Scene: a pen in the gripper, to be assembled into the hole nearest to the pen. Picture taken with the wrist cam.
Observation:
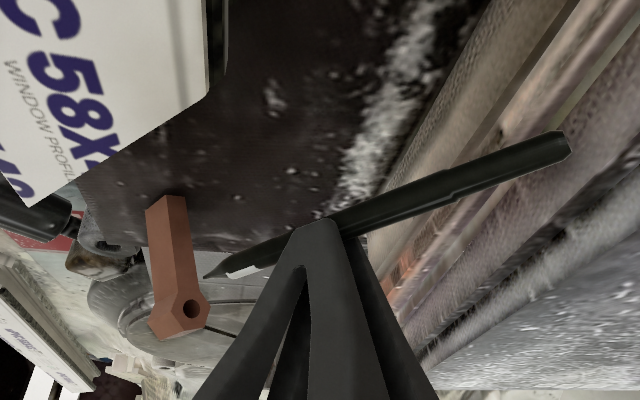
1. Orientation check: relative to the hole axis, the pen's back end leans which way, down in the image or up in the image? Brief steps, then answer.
Leading end at (204, 277)
50 mm back along its center line: (294, 243)
If it were straight, that would be at (290, 233)
The difference has a component of 10.9 px down in the image
At about 3.09 px/mm, that's 10.9 / 3.09 = 3.5 mm
Its back end leans asin(3.5 / 50) = 4° that way, so its leading end points up in the image
So: down

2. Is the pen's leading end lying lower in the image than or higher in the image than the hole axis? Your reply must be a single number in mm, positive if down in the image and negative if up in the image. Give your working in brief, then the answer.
Leading end at (204, 277), hole at (191, 308)
Gap along the axis ≈ 19.5 mm
Pushed straight in, it lands at (178, 290)
Its miss has a component of 22.0 px up in the image
Scale that way ≈ 2.36 px/mm
Offset = 22.0 / 2.36 = 9.3 mm
So: -9.3

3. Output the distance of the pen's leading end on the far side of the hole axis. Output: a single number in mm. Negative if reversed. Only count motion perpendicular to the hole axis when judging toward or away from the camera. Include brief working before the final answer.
Leading end at (204, 277), hole at (191, 308)
Gap along the axis ≈ 19.5 mm
Pushed straight in, it lands at (178, 290)
Its miss has a component of 4.4 px closer to the camera
Scale that way ≈ 2.14 px/mm
Offset = 4.4 / 2.14 = 2.1 mm
So: -2.1

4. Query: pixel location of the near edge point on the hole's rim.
(183, 312)

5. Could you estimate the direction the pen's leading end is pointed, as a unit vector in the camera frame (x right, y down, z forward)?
[-0.75, 0.33, 0.57]

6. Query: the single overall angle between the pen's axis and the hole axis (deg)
4°
